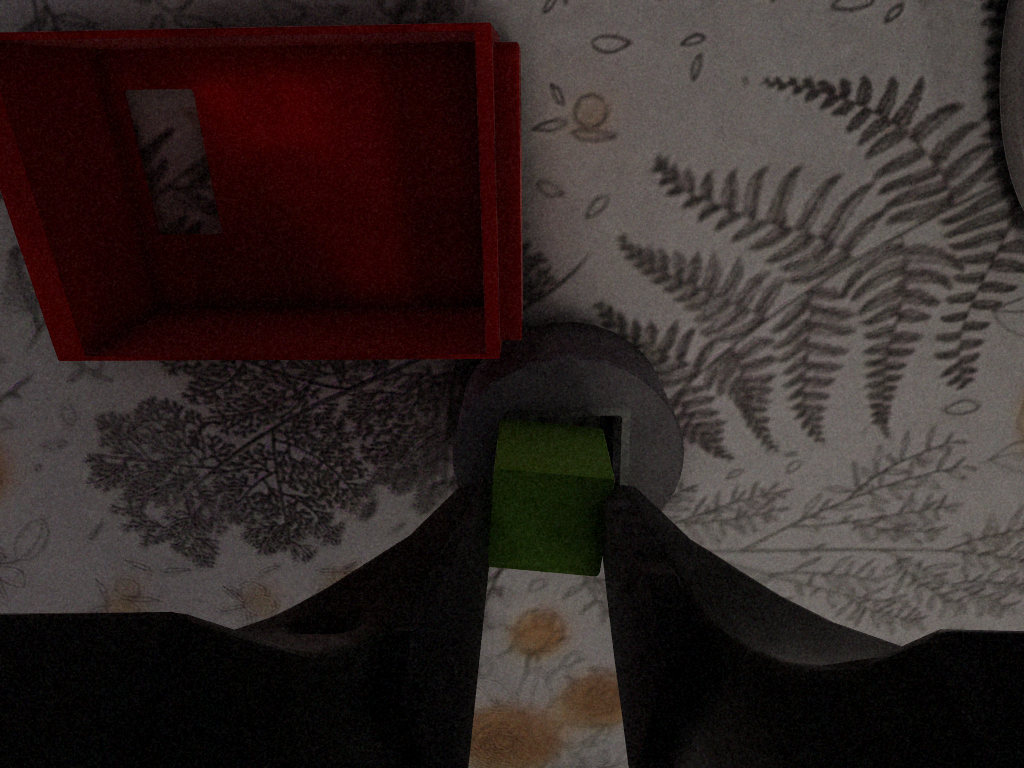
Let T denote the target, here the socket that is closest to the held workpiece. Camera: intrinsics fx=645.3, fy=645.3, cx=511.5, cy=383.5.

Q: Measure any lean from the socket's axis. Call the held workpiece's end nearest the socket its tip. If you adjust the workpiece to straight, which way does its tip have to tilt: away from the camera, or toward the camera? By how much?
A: Toward the camera, 3.7 degrees
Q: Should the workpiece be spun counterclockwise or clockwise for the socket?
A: Counterclockwise
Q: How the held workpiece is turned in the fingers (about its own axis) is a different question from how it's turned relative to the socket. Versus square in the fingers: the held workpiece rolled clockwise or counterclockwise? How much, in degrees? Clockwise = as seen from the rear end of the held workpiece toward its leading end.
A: clockwise, 6.2°
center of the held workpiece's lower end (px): (546, 467)
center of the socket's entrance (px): (567, 463)
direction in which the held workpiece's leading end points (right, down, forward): [0.03, -0.37, 0.93]
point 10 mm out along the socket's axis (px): (569, 486)
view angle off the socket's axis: 32.3°
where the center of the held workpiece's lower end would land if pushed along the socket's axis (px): (546, 464)
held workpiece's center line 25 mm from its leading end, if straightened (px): (549, 531)
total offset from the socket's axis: 5.3 mm
